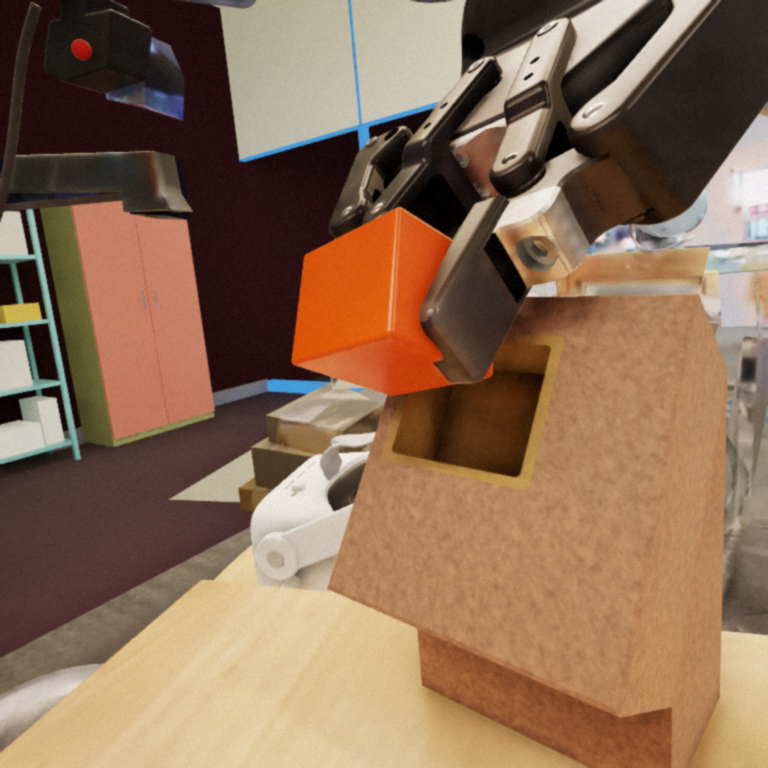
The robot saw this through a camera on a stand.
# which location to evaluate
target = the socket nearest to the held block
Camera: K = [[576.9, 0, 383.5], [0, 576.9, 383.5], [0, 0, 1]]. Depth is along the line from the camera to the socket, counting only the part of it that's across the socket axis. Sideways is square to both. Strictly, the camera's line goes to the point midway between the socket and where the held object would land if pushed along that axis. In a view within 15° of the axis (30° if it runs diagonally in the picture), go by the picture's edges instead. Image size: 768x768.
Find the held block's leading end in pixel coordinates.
(442, 335)
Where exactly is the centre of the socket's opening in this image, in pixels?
(466, 401)
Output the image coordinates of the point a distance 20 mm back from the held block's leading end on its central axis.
(384, 309)
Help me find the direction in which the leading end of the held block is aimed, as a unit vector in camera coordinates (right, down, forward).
[0.72, 0.24, 0.65]
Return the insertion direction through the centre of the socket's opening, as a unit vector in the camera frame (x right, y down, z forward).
[0.58, 0.36, 0.73]
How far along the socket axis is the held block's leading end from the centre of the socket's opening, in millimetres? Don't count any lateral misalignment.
10.3 mm
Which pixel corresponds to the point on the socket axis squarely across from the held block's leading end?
(446, 386)
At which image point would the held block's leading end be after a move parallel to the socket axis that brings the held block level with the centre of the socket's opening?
(462, 352)
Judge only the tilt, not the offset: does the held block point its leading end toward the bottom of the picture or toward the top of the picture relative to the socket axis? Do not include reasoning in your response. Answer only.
up
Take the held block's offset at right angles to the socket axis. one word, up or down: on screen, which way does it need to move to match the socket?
down
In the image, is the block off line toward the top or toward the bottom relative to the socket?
Toward the top
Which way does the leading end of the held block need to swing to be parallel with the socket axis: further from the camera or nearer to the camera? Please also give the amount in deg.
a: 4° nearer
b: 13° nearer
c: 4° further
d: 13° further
c
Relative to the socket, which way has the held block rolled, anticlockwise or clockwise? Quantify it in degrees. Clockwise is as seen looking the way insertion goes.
11° anticlockwise
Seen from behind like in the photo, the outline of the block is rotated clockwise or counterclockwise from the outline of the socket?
counterclockwise
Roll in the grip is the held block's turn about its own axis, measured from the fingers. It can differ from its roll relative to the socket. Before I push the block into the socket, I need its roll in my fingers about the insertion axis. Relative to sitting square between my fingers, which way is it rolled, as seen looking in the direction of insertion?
Counterclockwise
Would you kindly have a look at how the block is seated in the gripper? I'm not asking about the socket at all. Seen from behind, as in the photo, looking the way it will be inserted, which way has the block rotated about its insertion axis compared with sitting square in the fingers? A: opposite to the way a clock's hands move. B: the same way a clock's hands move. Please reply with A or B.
A
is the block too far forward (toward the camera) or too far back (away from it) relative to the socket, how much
too far back, 11.1 mm
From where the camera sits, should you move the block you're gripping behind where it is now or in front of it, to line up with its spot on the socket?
In front
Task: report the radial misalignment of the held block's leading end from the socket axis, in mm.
14.4
